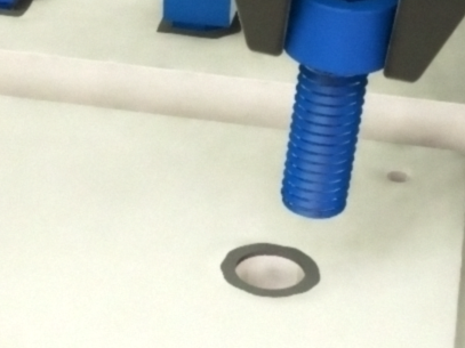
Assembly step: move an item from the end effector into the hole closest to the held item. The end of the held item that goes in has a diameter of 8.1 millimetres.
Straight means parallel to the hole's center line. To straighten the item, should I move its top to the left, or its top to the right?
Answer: Top to the left

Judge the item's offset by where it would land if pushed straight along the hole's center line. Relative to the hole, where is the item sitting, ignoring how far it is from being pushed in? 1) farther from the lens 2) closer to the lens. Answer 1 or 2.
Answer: 2

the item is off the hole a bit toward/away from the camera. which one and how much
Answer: toward, 3.8 mm

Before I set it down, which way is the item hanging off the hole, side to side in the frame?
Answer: Right

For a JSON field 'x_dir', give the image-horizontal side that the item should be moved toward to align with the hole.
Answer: left

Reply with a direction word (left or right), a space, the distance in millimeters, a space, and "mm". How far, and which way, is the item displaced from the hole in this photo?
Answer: right 4.6 mm
